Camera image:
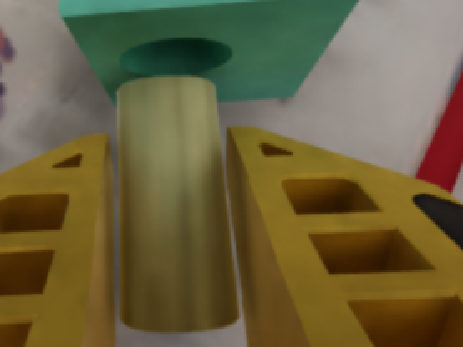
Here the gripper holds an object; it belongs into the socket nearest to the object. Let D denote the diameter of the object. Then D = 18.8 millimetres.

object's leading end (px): (165, 87)
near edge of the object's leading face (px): (164, 74)
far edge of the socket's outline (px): (176, 75)
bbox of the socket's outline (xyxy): [118, 37, 232, 76]
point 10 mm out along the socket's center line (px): (180, 116)
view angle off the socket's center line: 71.3 degrees
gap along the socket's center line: 2 mm
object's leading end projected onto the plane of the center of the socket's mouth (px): (165, 78)
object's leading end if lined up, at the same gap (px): (176, 68)
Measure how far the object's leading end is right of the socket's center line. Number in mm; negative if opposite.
-2
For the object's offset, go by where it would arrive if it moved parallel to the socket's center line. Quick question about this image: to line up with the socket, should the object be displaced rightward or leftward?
It should be displaced rightward.
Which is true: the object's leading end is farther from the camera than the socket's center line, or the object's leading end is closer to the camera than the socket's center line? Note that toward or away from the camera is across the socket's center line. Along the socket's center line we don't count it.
farther
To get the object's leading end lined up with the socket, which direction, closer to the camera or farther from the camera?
closer
